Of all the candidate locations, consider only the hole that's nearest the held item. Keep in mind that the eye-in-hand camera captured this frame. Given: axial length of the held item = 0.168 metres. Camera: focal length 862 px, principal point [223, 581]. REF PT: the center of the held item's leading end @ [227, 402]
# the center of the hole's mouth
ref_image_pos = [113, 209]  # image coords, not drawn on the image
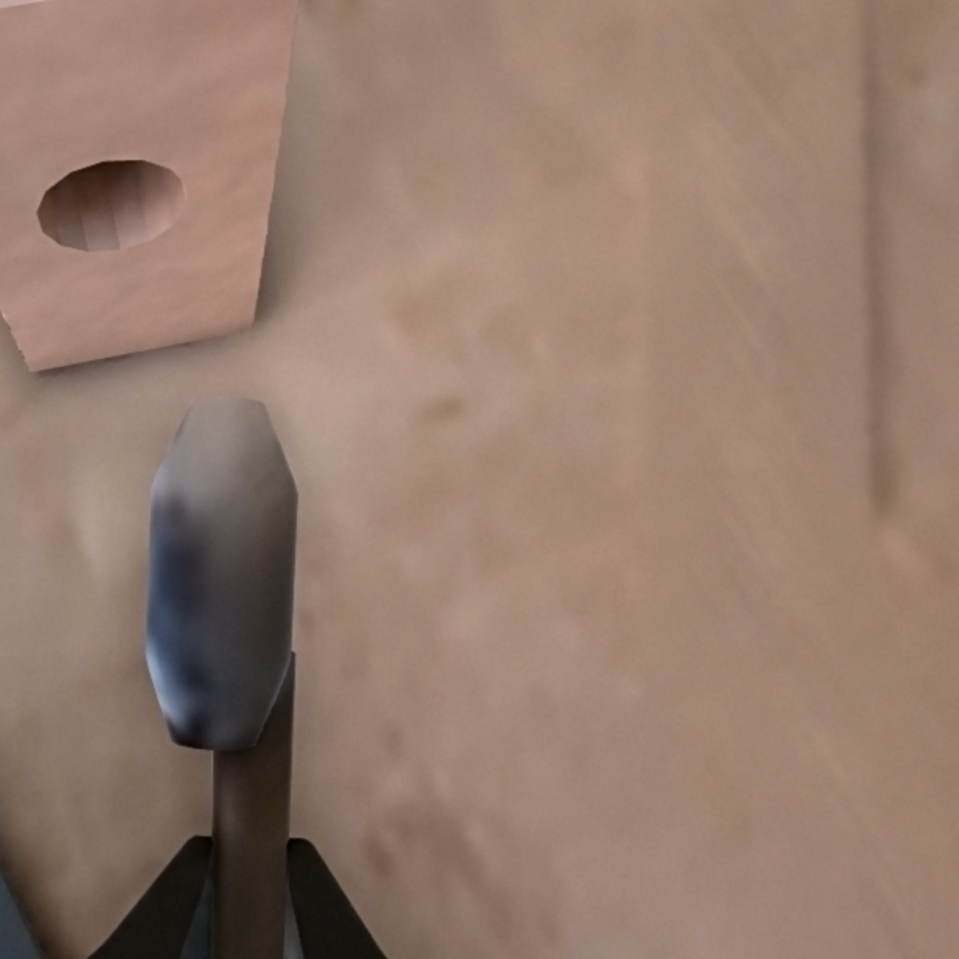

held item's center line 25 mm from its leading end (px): [221, 609]
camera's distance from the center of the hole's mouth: 12.3 cm
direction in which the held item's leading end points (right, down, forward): [0.03, -1.00, -0.04]
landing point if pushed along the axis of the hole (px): [176, 179]
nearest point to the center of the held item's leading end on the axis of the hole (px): [160, 427]
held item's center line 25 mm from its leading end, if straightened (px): [273, 603]
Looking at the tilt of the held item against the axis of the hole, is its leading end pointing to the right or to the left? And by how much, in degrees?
14 degrees right
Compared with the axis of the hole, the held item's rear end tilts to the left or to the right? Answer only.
left
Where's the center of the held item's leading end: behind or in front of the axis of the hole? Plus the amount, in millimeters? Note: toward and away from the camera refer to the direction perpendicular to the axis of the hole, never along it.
3 mm in front
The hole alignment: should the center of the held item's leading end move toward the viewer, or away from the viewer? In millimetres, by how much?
3 mm away
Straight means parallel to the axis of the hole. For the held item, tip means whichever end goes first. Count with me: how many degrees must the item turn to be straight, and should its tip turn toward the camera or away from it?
11 degrees, away from the camera.
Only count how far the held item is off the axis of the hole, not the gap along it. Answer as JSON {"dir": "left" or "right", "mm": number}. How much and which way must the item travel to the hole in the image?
{"dir": "left", "mm": 9}
